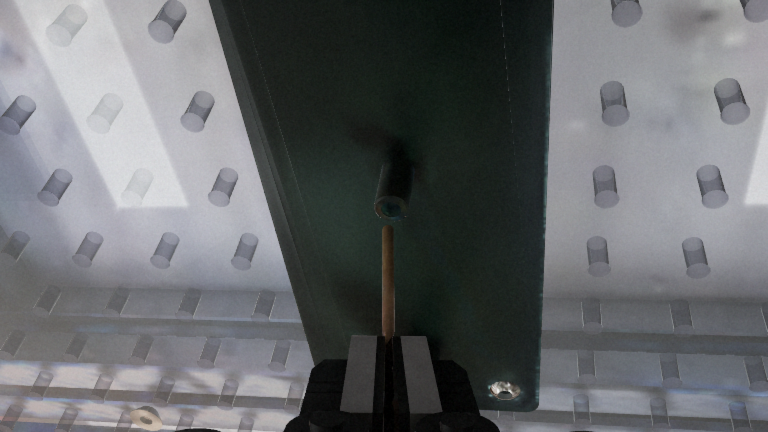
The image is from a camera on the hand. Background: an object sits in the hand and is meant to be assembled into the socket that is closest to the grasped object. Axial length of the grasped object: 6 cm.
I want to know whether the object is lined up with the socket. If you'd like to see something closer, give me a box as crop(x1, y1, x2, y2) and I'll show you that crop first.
crop(300, 190, 470, 360)
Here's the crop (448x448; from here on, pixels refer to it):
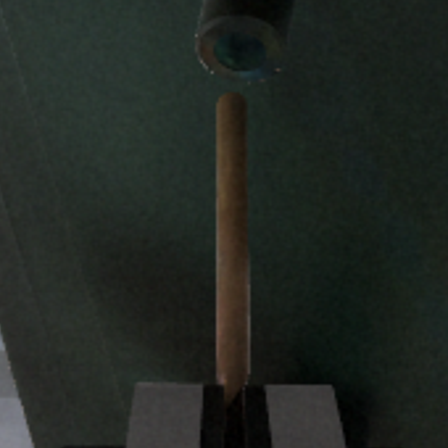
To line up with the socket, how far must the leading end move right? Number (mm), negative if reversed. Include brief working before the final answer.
Leading end at (232, 100), socket at (240, 52)
Gap along the axis ≈ 6.1 mm
Pushed straight in, it lands at (241, 51)
Its miss has a component of 0.8 px right
Scale that way ≈ 11.63 px/mm
Offset = 0.8 / 11.63 = 0.1 mm
Answer: -0.1
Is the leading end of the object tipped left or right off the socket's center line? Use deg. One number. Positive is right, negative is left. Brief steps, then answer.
Leading end at (232, 100)
30 mm back along its center line: (233, 400)
If it were straight, that would be at (181, 385)
The difference has a component of 54.1 px right
At about 13.62 px/mm, that's 54.1 / 13.62 = 4.0 mm
Its back end leans asin(4.0 / 30) = 8° that way, so its leading end points left
Answer: -8
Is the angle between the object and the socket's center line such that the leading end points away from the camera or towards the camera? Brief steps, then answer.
If it were straight, the object would be seen about 45° from end-on
It's seen about 47° from end-on
Its back end leans 47 - 45 = 2° away from the camera, so its leading end points towards the camera
Answer: Towards
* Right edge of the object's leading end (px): (247, 101)
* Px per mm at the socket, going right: 11.6
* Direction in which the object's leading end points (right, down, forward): [0.00, -0.73, 0.69]
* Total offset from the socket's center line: 0.1 mm
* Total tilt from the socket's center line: 8°
